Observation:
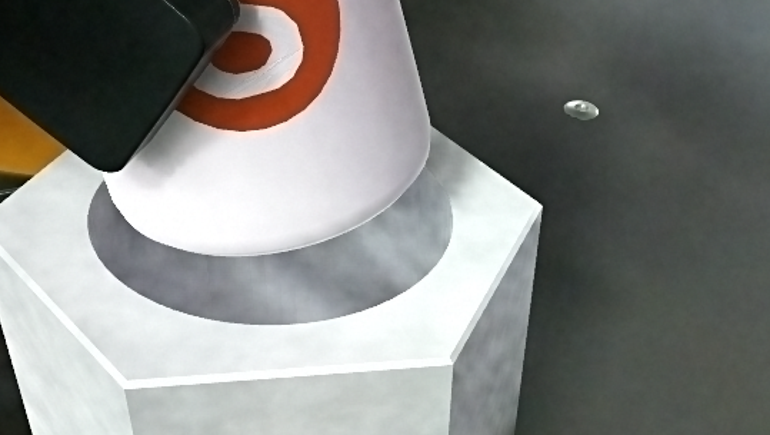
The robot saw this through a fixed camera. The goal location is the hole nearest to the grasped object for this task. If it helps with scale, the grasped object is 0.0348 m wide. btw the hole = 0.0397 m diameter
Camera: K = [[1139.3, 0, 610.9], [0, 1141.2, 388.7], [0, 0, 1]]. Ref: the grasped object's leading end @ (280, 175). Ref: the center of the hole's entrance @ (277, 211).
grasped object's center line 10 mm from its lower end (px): (256, 94)
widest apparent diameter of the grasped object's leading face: 307 px
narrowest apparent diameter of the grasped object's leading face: 154 px
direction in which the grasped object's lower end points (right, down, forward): [0.06, 0.73, 0.68]
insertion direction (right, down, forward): [-0.14, 0.72, 0.68]
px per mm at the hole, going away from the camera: 5.1
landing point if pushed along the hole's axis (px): (282, 207)
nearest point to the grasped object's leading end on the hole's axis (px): (275, 178)
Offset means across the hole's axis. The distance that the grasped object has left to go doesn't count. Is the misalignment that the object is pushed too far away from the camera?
Yes
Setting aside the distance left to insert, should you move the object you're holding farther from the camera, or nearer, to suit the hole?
Nearer
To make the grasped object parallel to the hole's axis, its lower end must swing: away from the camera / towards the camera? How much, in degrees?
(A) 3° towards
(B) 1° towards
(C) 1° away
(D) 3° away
D
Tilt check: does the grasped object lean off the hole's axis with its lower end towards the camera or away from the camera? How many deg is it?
3° towards
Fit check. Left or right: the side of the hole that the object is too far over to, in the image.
Right
